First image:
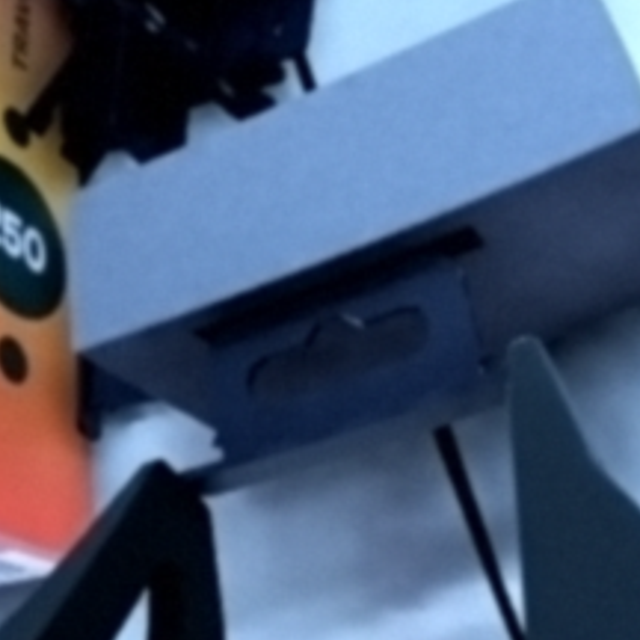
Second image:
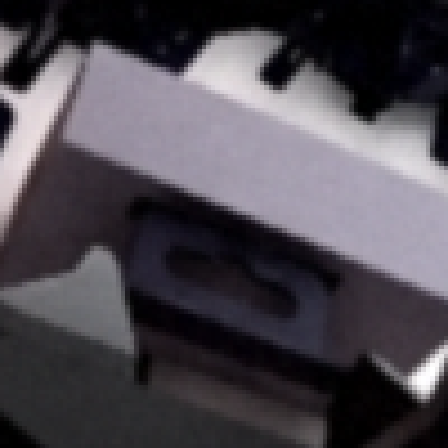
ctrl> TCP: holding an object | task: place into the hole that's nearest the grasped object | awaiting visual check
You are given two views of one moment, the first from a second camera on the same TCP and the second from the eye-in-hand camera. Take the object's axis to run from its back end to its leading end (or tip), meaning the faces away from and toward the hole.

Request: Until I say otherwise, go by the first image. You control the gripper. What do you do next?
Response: It's lined up and straight, so slide it straight in.
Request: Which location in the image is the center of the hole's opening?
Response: (335, 291)
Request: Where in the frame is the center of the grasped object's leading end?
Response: (326, 293)
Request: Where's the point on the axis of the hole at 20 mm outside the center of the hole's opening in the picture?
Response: (359, 411)
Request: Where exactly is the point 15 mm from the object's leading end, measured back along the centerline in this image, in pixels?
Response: (342, 384)
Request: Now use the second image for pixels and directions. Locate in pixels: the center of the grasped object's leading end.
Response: (237, 243)
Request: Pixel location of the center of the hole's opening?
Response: (236, 246)
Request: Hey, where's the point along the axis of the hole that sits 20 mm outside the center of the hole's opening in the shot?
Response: (223, 325)
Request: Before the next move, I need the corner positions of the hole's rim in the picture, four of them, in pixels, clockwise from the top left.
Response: (137, 193), (345, 278), (328, 296), (125, 214)
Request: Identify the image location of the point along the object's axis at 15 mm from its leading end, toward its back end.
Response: (227, 301)
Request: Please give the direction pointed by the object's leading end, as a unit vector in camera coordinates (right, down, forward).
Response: [0.13, -0.75, 0.64]
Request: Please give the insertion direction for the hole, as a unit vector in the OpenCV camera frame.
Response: [0.13, -0.76, 0.63]
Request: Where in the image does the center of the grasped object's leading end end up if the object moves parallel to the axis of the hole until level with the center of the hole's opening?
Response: (237, 239)
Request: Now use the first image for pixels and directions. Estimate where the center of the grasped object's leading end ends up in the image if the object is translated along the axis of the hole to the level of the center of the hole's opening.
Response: (325, 287)
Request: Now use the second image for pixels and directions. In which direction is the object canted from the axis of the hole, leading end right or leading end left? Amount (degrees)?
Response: 0 deg
